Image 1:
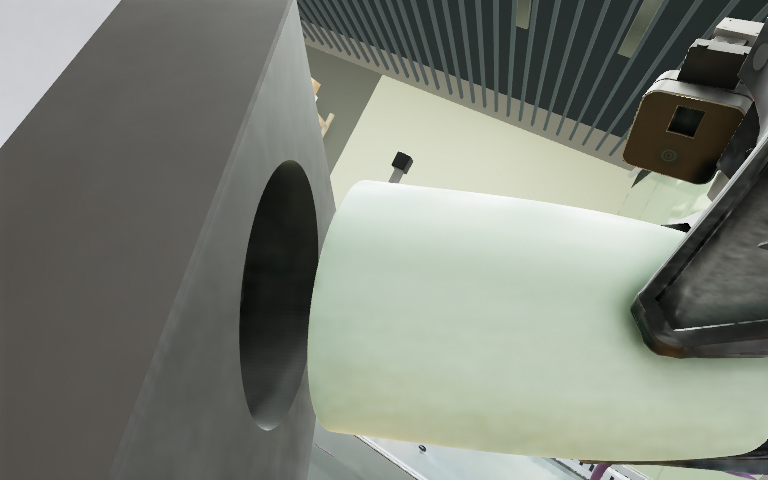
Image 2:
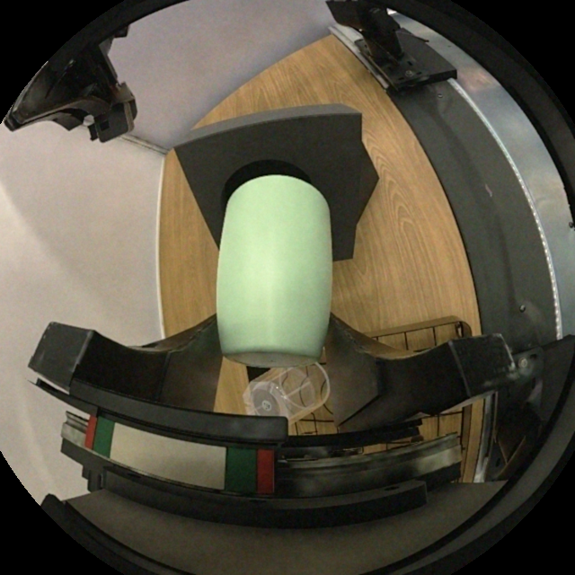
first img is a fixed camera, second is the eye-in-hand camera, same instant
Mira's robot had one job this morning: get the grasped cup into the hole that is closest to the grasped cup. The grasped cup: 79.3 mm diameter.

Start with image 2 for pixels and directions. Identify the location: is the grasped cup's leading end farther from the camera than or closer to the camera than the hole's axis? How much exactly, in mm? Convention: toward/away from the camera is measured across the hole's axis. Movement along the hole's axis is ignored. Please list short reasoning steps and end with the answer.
Image 2: leading end at (277, 218), hole at (269, 205)
Image 1: leading end at (356, 300), hole at (290, 289)
Let g be the gap along the axis, d the offset away from image 2's camera, and s the offset to the right in image 2
s ≈ 5.7 mm
In image 2 it looks 10.5 mm out along the axis: 0.53 g + 0.85 d - 0.02 s = 10.5
In image 1 it looks 21.5 mm out along the axis: 0.96 g - 0.14 d + 0.23 s = 21.5
Solving: g = 20.9 mm, d = -0.6 mm
=> closer, 0.6 mm
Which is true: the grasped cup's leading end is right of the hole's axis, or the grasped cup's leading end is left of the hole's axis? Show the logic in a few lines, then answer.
Leading end at (277, 218), hole at (269, 205)
Gap along the axis ≈ 20.8 mm
Pushed straight in, it lands at (275, 203)
Its miss has a component of 6.9 px right
Scale that way ≈ 1.21 px/mm
Offset = 6.9 / 1.21 = 5.7 mm
=> right
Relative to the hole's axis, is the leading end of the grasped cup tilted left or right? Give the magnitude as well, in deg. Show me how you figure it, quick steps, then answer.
Leading end at (277, 218)
50 mm back along its center line: (274, 273)
If it were straight, that would be at (283, 266)
The difference has a component of 9.3 px left
At about 1.62 px/mm, that's 9.3 / 1.62 = 5.7 mm
Its rear end leans asin(5.7 / 50) = 7° that way, so its leading end points right
=> right, 7°
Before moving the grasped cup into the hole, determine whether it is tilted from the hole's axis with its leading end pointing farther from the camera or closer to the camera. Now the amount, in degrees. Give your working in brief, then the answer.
If it were straight, the grasped cup would be seen about 36° from end-on
It's seen about 44° from end-on
Its rear end leans 44 - 36 = 8° farther from the camera, so its leading end points closer to the camera
=> closer, 8°
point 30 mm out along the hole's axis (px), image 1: (384, 294)
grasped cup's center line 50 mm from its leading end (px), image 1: (515, 320)
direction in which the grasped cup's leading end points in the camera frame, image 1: [-0.97, -0.08, 0.23]
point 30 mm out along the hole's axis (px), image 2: (270, 226)
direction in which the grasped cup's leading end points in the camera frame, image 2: [0.01, -0.88, 0.48]
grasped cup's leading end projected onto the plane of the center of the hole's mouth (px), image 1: (294, 297)
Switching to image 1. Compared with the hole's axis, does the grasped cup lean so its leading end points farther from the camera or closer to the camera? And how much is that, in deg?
farther, 10°
